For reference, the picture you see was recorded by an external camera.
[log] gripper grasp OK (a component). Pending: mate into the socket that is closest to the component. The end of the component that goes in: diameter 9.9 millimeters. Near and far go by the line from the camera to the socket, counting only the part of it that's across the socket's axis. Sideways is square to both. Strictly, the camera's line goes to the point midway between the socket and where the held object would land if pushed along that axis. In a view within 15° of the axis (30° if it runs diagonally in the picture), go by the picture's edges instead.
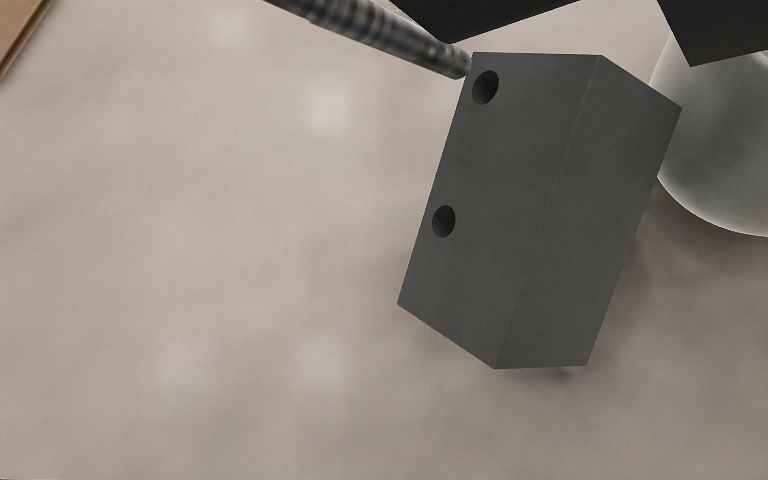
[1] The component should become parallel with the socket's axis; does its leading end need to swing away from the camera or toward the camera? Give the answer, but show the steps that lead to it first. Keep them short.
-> If it were straight, the component would be seen about 50° from end-on
It's seen about 52° from end-on
Its back end leans 52 - 50 = 2° away from the camera, so its leading end points toward the camera
Answer: Away
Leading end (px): [463, 66]
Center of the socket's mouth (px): [485, 87]
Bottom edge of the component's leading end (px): [456, 81]
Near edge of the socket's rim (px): [496, 93]
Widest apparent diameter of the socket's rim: 37 px
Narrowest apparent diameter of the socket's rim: 24 px
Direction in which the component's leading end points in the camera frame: [0.80, 0.13, 0.58]
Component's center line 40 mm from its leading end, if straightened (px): [349, 12]
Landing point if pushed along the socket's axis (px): [488, 79]
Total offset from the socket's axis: 2.7 mm
